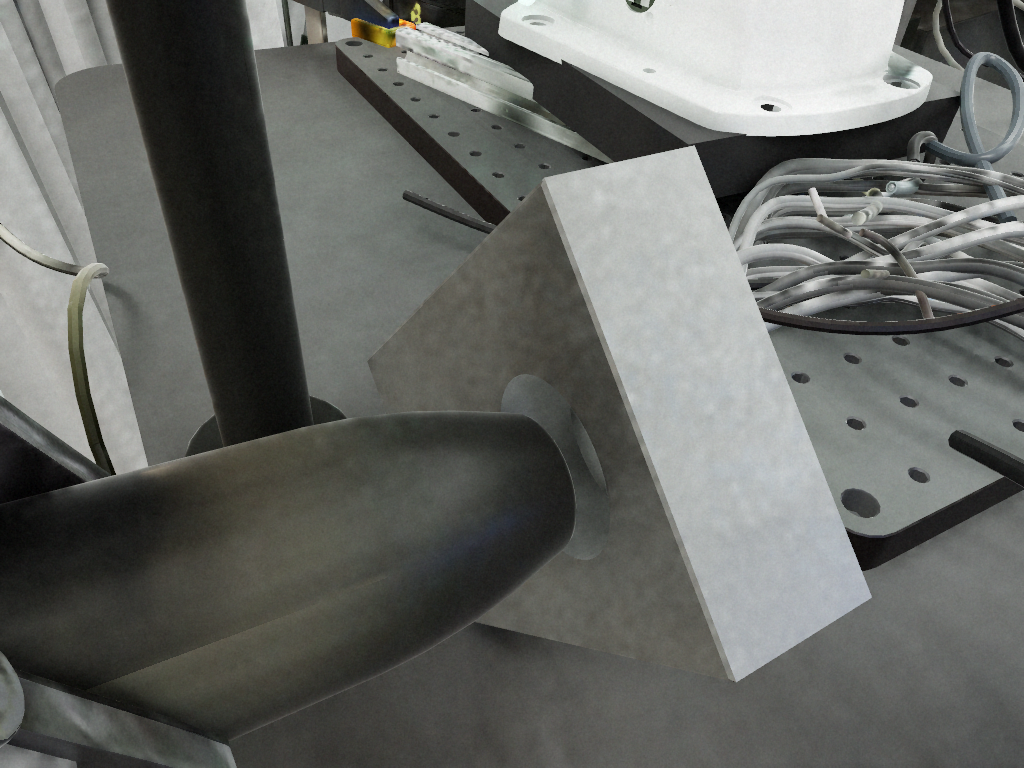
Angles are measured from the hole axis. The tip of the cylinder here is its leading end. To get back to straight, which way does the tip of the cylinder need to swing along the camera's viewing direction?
Toward the camera
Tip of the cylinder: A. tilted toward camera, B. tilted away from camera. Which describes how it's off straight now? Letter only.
B
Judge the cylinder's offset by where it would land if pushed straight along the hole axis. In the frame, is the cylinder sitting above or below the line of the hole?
Below
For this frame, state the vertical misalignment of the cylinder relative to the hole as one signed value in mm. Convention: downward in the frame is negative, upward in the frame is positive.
-1.4 mm
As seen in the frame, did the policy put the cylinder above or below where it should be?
Below
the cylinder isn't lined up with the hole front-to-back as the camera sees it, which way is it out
back, away from the camera
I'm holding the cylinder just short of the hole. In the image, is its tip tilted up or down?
Down
